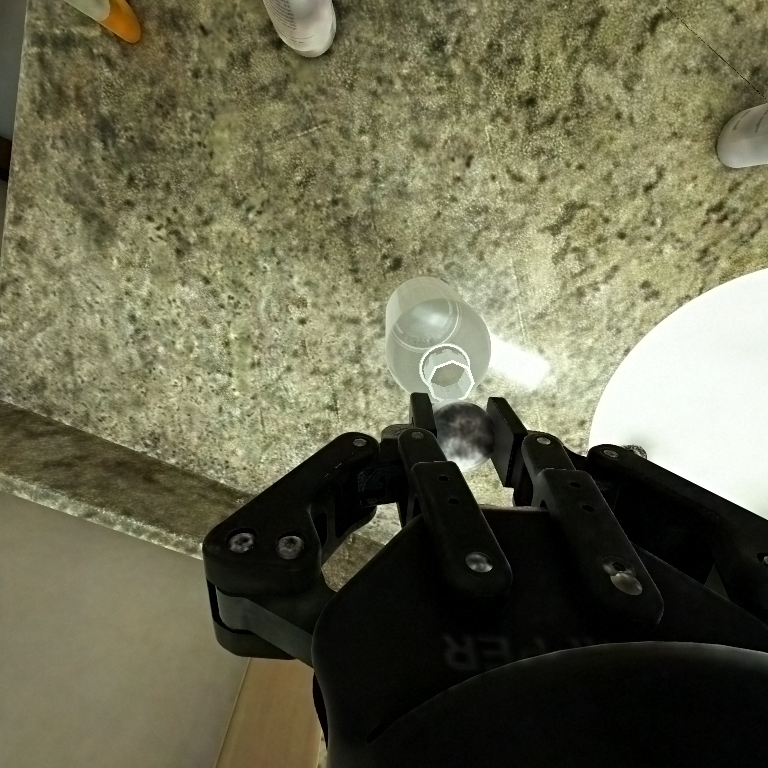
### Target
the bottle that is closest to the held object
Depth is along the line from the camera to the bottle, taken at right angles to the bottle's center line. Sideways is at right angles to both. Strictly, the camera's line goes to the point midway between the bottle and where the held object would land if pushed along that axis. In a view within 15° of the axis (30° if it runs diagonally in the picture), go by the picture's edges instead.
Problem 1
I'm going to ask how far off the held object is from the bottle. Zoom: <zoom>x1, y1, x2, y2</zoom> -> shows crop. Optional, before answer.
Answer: <zoom>340, 310, 540, 510</zoom>
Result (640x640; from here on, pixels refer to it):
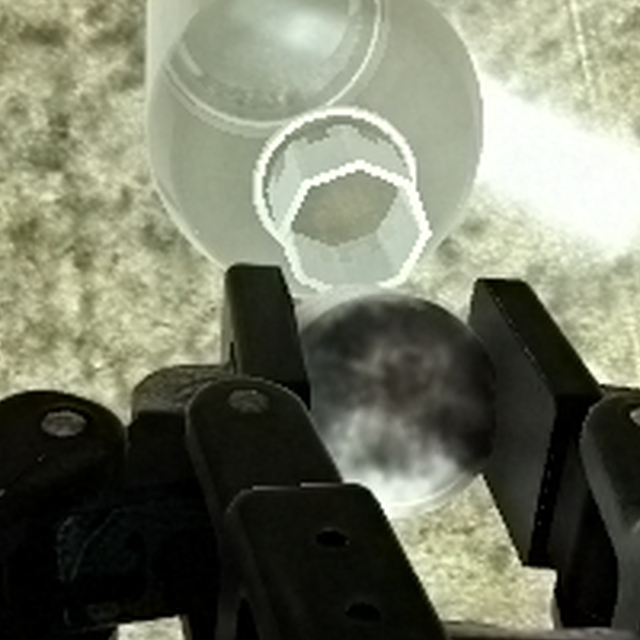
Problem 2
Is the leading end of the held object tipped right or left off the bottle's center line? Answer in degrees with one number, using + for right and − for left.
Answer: -8
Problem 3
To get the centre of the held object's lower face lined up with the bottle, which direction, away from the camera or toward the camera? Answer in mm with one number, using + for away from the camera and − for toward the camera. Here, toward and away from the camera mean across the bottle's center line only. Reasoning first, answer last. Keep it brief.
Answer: Leading end at [360, 385], bottle at [354, 233]
Gap along the axis ≈ 22.1 mm
Pushed straight on, it lands at [338, 318]
Its miss has a component of 75.6 px away from the camera
Scale that way ≈ 5.89 px/mm
Offset = 75.6 / 5.89 = 12.8 mm
Answer: -12.8
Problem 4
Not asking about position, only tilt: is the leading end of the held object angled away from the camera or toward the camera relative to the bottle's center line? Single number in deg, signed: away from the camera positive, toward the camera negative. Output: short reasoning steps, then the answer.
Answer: Leading end at [360, 385]
20 mm back along its center line: [388, 406]
If it were straight, that would be at [384, 461]
The difference has a component of 45.3 px toward the camera
At about 6.94 px/mm, that's 45.3 / 6.94 = 6.5 mm
Its tail end leans asin(6.5 / 20) = 19° that way, so its leading end points away from the camera
Answer: +19
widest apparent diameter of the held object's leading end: 204 px
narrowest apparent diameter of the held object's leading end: 201 px
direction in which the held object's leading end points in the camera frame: [0.00, -0.01, 1.00]
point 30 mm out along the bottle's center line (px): [388, 316]
